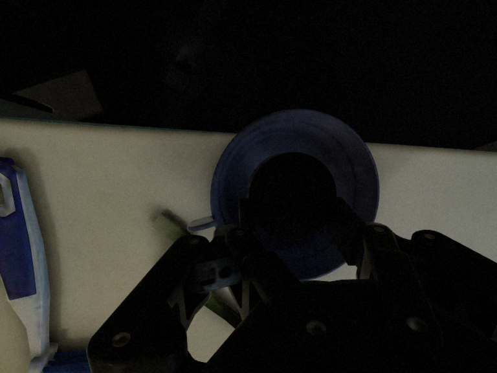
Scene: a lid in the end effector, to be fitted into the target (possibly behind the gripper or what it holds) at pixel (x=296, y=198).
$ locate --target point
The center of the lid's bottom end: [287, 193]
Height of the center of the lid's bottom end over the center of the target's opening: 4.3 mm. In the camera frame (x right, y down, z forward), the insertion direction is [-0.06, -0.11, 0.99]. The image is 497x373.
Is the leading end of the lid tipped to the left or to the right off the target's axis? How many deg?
0.7° left
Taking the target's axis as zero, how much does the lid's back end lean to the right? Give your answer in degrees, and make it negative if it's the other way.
0.7
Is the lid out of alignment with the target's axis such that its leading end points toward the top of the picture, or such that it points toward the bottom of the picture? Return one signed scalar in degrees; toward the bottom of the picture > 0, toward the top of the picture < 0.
-0.6
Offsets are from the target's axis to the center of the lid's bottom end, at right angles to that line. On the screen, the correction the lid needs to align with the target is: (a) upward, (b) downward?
(b) downward
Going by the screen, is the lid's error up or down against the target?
The error is up on the screen.
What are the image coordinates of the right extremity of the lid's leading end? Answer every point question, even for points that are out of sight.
[327, 192]
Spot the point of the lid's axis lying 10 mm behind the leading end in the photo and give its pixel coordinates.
[291, 195]
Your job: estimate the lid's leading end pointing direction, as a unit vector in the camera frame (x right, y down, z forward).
[-0.07, -0.12, 0.99]
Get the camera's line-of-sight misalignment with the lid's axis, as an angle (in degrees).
14.5
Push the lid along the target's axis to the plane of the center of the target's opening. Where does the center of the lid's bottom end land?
[286, 192]
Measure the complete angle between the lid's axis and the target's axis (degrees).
0.9
